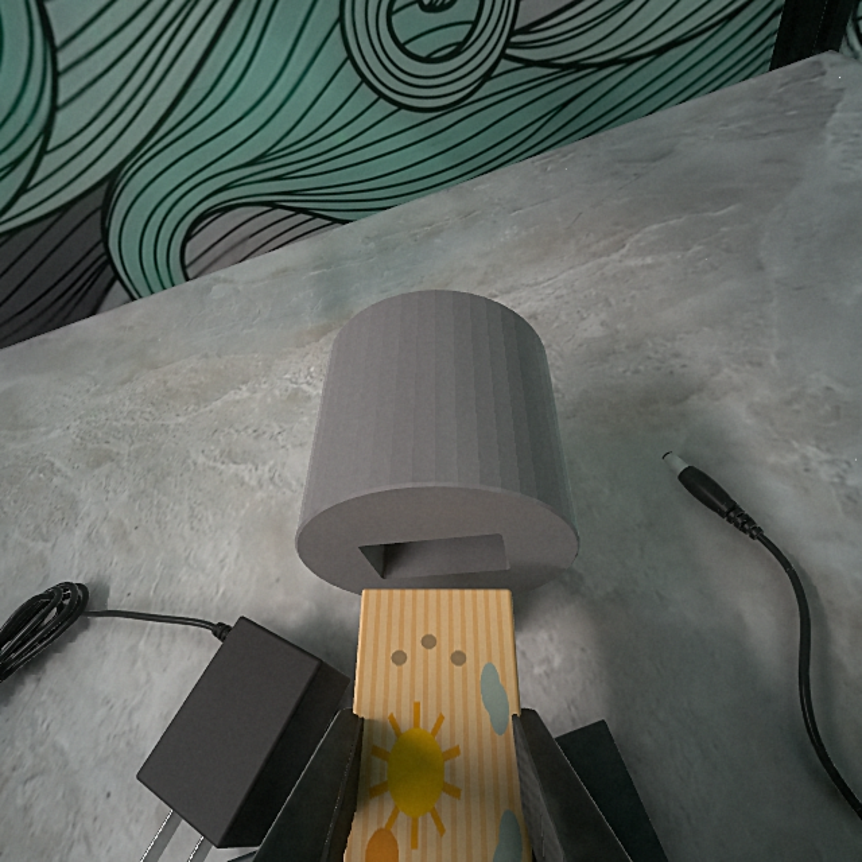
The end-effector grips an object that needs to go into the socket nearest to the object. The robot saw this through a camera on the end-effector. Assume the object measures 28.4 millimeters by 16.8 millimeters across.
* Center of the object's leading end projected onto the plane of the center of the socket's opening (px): (436, 558)
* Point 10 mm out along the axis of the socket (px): (436, 604)
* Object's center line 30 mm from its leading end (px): (436, 777)
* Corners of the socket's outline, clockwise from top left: (357, 546), (501, 533), (510, 569), (382, 579)
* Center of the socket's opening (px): (436, 558)
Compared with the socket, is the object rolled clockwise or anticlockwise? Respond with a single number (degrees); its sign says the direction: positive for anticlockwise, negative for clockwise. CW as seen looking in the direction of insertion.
-12
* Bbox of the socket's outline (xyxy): [357, 533, 510, 579]
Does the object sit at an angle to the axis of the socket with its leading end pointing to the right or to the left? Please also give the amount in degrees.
0°
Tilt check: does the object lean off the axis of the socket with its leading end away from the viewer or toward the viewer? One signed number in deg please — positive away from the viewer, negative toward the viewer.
-5
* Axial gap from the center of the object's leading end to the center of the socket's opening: 9.0 mm
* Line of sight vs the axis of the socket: 66°
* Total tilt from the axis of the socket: 5°
